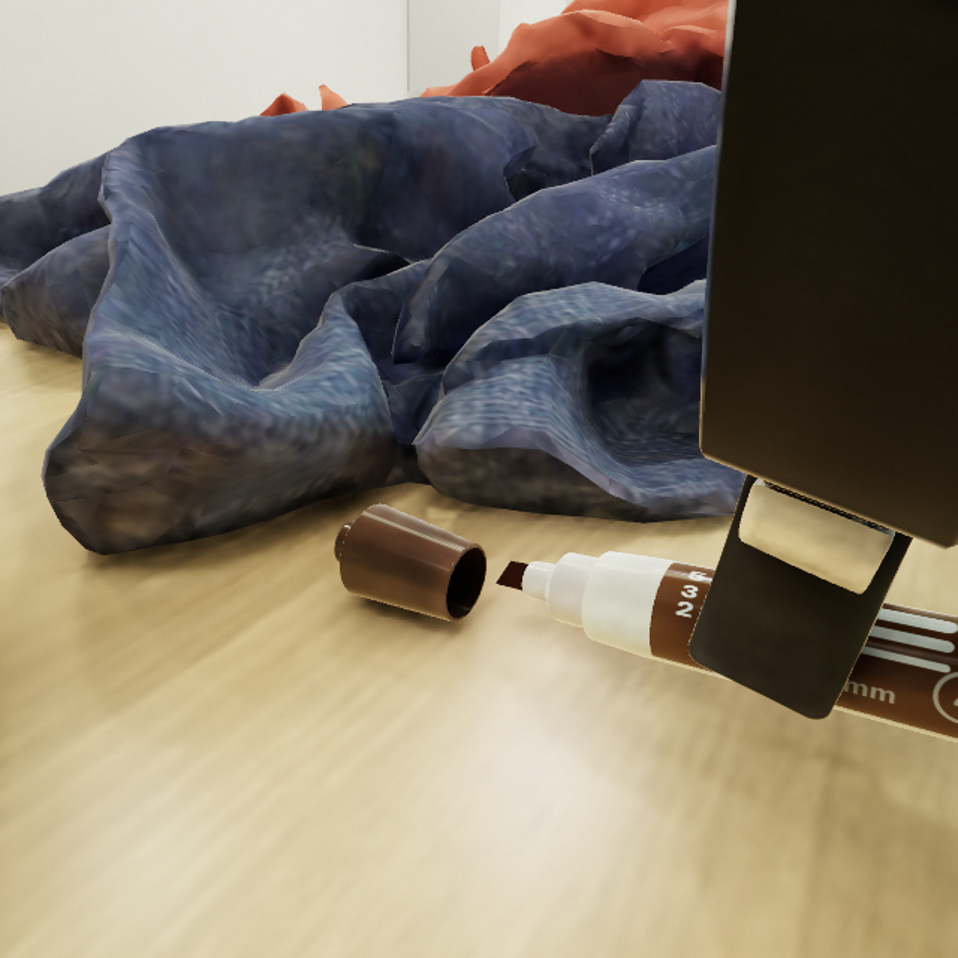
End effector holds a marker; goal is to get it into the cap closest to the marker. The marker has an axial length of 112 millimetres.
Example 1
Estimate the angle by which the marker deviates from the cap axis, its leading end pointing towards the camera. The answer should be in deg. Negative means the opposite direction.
-4

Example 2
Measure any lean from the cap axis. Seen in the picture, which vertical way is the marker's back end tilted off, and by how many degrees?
Up, 5°

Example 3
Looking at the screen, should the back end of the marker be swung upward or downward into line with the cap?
downward
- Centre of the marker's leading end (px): (499, 574)
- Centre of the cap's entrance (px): (466, 583)
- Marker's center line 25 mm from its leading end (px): (623, 603)
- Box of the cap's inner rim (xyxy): [446, 547, 485, 618]
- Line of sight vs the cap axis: 64°
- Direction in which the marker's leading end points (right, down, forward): [-0.85, -0.15, 0.51]
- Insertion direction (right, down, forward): [-0.85, -0.24, 0.46]
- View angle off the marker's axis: 62°
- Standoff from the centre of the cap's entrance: 5.7 mm
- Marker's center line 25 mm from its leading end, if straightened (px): (623, 615)
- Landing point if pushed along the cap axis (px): (473, 565)
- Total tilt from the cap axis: 6°
